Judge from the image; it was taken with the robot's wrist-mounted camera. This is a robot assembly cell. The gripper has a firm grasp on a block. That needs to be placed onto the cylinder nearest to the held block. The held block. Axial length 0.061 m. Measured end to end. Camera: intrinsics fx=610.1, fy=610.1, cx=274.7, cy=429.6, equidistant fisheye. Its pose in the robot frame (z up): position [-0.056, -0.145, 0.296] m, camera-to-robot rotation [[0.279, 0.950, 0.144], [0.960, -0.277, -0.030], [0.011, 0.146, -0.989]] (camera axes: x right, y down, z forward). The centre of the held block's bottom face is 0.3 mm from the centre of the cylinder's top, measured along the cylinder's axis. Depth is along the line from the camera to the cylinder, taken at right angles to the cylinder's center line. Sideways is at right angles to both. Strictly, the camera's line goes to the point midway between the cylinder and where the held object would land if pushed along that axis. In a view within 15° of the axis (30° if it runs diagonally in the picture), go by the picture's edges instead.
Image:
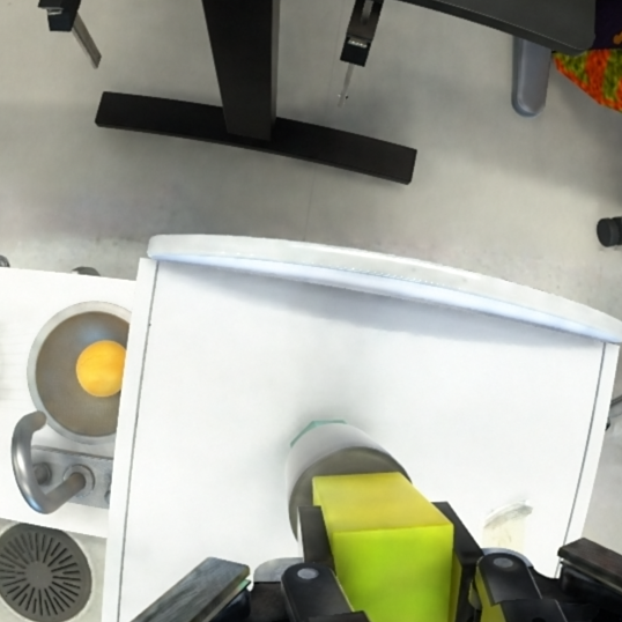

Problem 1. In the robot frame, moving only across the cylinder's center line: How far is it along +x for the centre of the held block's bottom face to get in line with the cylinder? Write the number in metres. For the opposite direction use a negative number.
-0.0019
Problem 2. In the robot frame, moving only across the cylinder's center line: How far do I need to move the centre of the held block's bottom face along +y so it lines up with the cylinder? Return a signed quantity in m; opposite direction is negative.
-0.0004
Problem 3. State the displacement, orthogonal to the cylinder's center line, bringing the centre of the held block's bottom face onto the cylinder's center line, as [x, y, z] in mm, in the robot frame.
[-1.9, -0.4, 0.0]
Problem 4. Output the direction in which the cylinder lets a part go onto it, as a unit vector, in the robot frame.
[0.00, 0.00, -1.00]
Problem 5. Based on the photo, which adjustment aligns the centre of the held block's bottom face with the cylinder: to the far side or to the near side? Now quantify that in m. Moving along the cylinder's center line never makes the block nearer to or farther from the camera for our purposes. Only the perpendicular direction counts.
near side, 0.0020 m
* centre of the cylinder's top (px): (354, 512)
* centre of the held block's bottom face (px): (357, 517)
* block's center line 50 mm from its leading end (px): (385, 571)
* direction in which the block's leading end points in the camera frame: [-0.02, -0.14, 0.99]
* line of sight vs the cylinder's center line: 18°
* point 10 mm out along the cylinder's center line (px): (359, 520)
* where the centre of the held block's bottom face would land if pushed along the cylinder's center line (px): (357, 517)
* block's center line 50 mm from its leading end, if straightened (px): (385, 572)
